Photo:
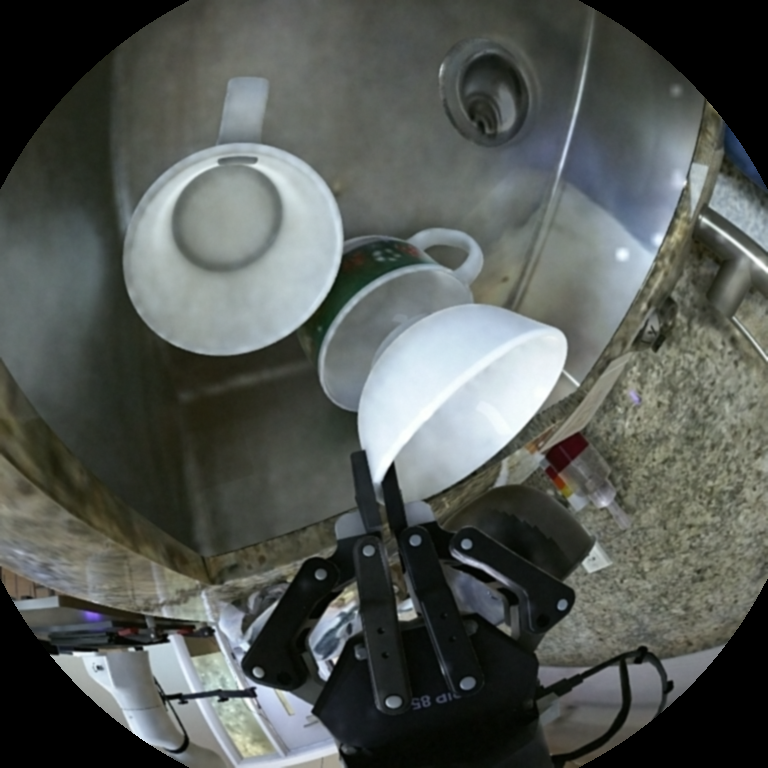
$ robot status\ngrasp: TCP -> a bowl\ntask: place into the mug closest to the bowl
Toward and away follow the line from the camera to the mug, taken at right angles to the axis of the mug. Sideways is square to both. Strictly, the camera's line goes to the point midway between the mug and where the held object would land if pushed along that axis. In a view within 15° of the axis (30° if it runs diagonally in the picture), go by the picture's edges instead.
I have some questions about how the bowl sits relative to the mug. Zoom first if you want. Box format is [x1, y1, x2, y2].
[230, 140, 580, 490]
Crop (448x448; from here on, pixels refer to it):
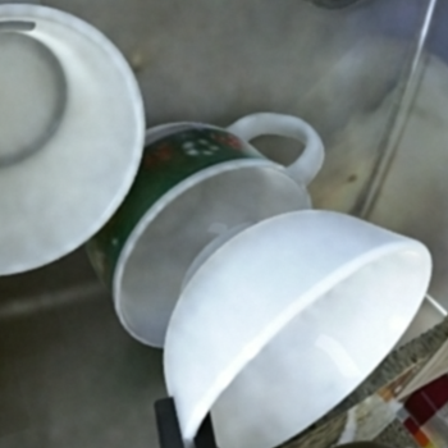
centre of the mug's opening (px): (225, 268)
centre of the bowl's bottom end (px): (236, 276)
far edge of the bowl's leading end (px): (258, 301)
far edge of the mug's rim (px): (261, 309)
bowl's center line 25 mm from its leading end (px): (267, 309)
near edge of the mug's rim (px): (167, 204)
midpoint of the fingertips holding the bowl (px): (180, 408)
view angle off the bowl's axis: 54°
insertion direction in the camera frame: [-0.48, -0.67, 0.57]
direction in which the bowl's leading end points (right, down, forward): [-0.49, -0.65, 0.58]
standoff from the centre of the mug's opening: 12.4 mm
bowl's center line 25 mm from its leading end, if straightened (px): (266, 310)
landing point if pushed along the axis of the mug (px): (223, 260)
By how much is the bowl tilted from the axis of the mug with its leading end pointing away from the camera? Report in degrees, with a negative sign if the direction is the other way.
0
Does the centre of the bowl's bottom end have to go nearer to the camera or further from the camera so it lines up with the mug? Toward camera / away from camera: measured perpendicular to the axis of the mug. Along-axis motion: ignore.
further
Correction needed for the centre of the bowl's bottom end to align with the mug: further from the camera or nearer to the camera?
further
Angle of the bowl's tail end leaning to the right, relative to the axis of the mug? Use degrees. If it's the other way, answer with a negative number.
1
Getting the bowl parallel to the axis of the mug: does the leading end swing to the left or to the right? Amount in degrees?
1° right
